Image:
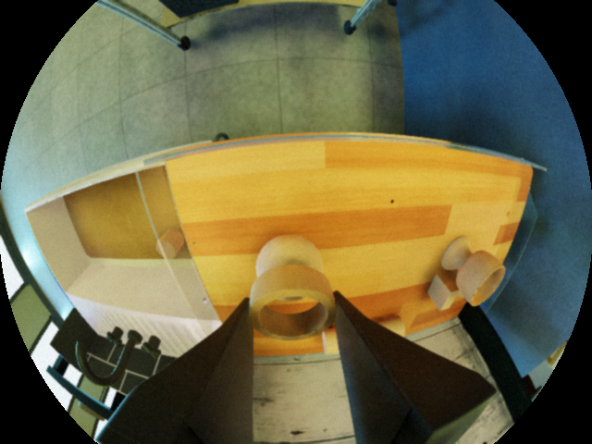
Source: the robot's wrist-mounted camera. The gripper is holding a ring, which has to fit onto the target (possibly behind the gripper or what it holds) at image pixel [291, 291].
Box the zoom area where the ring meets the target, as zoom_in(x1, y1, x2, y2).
zoom_in(230, 230, 370, 370)
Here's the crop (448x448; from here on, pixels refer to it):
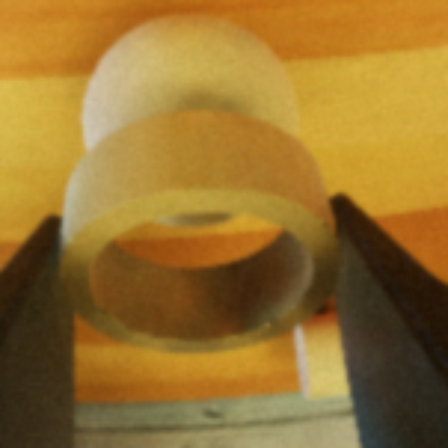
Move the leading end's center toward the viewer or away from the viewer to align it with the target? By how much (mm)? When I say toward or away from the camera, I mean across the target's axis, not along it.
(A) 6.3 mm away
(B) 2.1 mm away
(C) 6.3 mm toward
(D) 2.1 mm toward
B
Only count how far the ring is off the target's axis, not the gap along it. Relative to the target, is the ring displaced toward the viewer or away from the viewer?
Toward the viewer
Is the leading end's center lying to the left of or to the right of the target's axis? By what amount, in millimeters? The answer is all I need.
0.1 mm right
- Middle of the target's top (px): [194, 197]
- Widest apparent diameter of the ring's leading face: 257 px
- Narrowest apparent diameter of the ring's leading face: 171 px
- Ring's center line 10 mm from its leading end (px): [199, 256]
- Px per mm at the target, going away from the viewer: 4.1
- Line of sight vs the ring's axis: 47.9°
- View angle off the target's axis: 46.4°
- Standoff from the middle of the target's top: 4.4 mm
